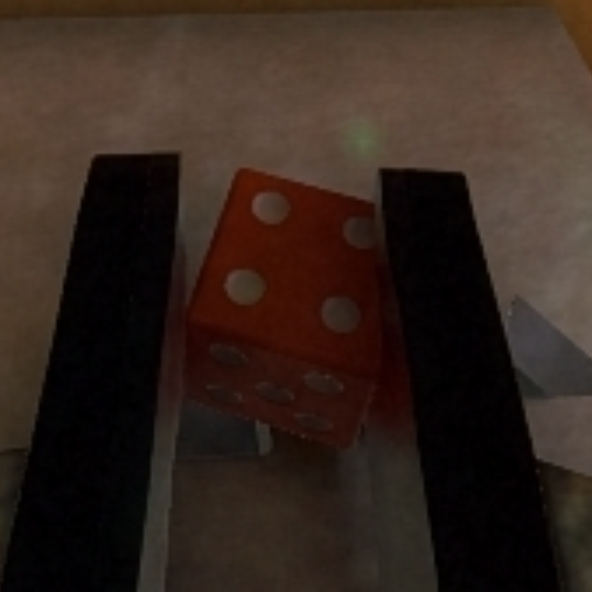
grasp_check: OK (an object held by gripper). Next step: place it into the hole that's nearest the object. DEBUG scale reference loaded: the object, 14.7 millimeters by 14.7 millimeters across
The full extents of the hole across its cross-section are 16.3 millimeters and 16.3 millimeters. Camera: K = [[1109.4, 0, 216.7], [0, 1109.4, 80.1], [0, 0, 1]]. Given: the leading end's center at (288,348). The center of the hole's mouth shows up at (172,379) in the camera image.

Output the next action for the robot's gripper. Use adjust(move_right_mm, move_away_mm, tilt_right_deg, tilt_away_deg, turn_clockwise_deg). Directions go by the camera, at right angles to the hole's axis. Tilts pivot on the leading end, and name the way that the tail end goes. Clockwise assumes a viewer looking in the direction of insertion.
adjust(-10.0, 0.8, -1, 13, -21)

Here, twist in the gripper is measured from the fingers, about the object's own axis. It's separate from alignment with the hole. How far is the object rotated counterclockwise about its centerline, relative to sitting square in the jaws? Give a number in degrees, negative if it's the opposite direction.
-15
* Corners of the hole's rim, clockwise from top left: (82,313), (252,305), (273,454), (80,465)
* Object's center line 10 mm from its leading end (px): (298,292)
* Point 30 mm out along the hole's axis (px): (173,126)
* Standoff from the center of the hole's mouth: 6.5 mm
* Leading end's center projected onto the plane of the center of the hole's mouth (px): (283,394)
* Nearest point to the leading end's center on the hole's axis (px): (172,333)
